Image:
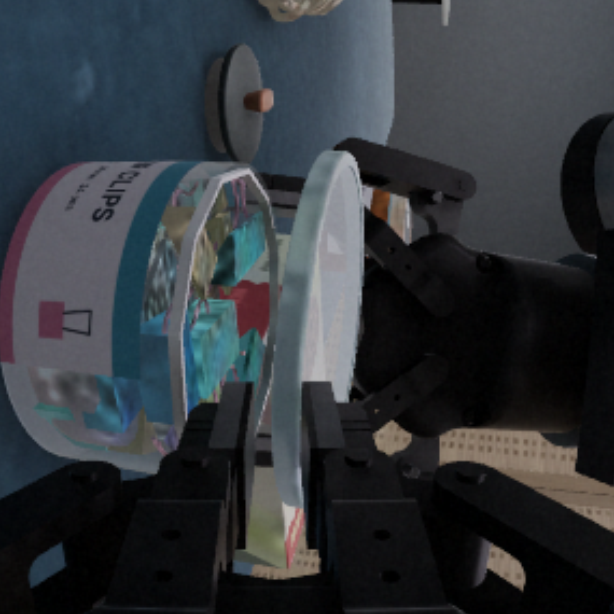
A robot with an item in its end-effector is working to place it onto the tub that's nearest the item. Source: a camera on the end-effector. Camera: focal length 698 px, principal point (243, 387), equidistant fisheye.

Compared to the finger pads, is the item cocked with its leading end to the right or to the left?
Left

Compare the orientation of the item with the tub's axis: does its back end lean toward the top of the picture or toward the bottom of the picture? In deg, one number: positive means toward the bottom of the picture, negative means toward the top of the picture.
1

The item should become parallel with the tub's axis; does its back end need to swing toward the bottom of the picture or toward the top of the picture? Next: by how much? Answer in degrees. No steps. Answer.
Up, 1°

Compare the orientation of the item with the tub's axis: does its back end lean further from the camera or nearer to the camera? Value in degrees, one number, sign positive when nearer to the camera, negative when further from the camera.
-1
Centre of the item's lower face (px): (317, 329)
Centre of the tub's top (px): (240, 324)
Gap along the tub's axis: 24.8 mm
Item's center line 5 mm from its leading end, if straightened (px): (334, 330)
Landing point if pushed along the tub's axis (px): (235, 322)
